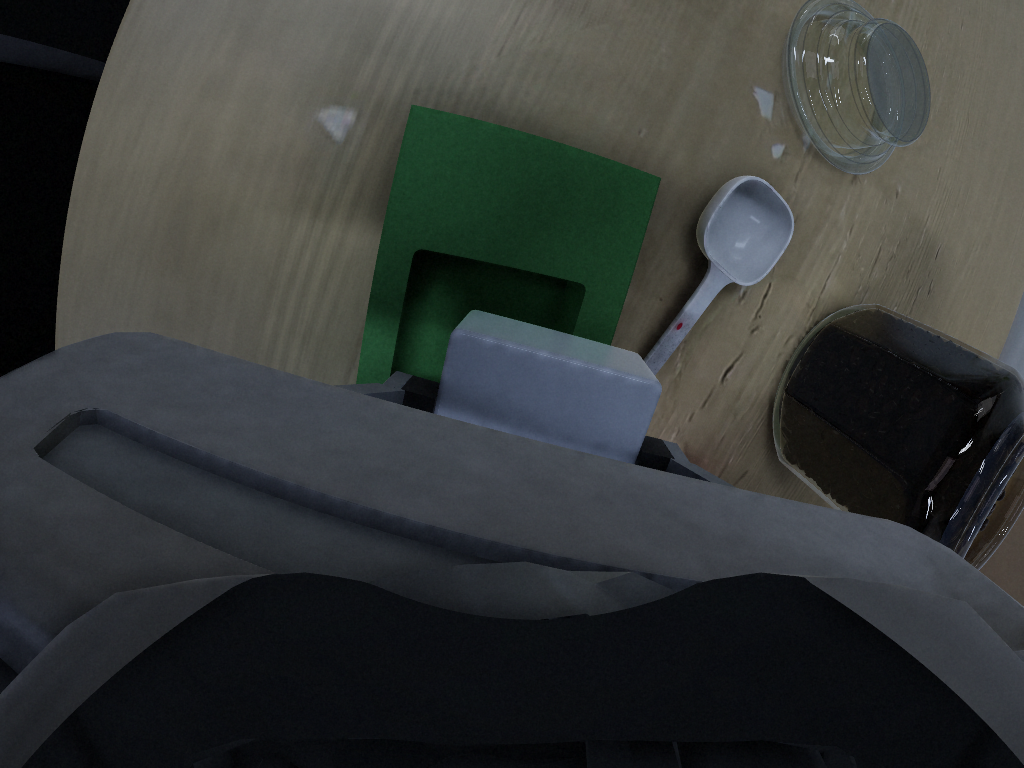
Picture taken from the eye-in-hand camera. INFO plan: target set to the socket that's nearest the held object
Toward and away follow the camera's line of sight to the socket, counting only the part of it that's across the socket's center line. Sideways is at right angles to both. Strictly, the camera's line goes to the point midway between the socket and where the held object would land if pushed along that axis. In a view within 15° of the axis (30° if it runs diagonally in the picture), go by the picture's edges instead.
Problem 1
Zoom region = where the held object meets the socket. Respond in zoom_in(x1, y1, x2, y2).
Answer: zoom_in(310, 210, 720, 620)
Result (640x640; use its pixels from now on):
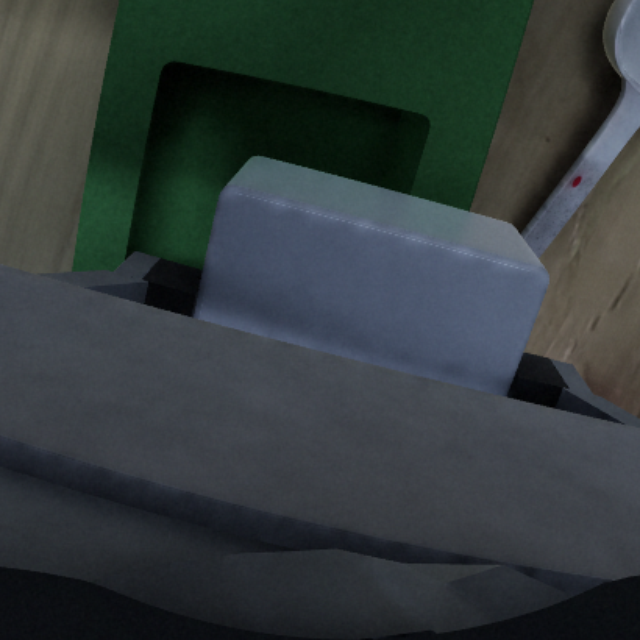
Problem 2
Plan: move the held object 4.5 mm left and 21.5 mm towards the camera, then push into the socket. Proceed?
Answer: No. Tilt the held object's rear end 12° right and 13° away from the camera, pivoting on its leading end. Then make that move, and push it straight in.
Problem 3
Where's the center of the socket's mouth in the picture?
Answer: x=271, y=220
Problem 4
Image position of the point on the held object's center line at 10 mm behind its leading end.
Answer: x=348, y=335
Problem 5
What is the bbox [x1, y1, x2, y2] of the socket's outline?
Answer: [114, 59, 433, 353]
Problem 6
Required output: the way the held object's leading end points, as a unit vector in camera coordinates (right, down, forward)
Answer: [0.06, -0.32, 0.95]
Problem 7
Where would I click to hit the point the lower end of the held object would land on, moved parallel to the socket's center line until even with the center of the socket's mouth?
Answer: x=333, y=288
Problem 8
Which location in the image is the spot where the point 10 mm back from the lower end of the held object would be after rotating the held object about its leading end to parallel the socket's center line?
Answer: x=363, y=339
